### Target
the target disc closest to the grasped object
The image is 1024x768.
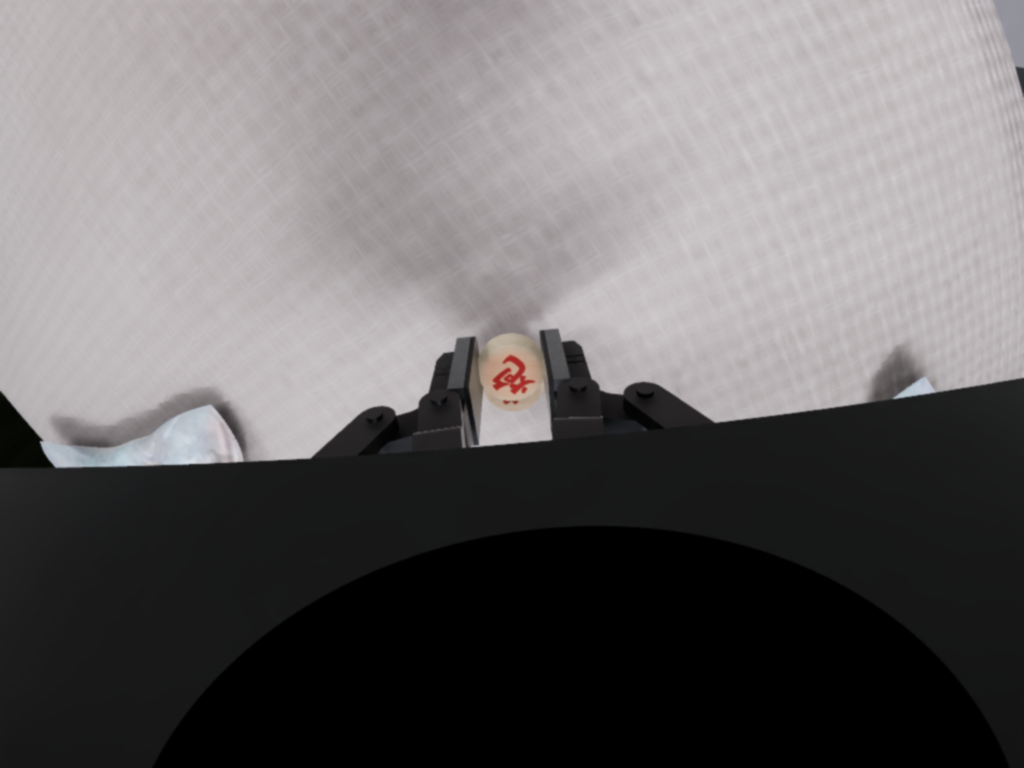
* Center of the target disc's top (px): (512, 388)
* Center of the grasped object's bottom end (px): (511, 360)
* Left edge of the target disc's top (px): (482, 385)
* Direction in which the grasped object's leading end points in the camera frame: [-0.02, -0.53, 0.85]
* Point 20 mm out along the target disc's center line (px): (510, 418)
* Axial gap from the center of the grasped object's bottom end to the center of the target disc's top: 3 mm
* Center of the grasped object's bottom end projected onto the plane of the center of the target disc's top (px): (511, 355)
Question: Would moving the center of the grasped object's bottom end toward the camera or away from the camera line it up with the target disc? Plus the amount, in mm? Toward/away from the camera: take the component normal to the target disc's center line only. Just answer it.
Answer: 14 mm away
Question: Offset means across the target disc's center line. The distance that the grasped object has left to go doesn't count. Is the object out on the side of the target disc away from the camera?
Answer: No
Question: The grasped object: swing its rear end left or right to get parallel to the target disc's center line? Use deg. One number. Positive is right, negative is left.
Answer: -4
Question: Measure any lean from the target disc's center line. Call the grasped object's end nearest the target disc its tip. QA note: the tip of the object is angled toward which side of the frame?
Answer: Left
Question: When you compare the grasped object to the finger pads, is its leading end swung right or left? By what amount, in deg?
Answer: 0°
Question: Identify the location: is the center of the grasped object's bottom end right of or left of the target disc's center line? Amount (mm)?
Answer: 2 mm left
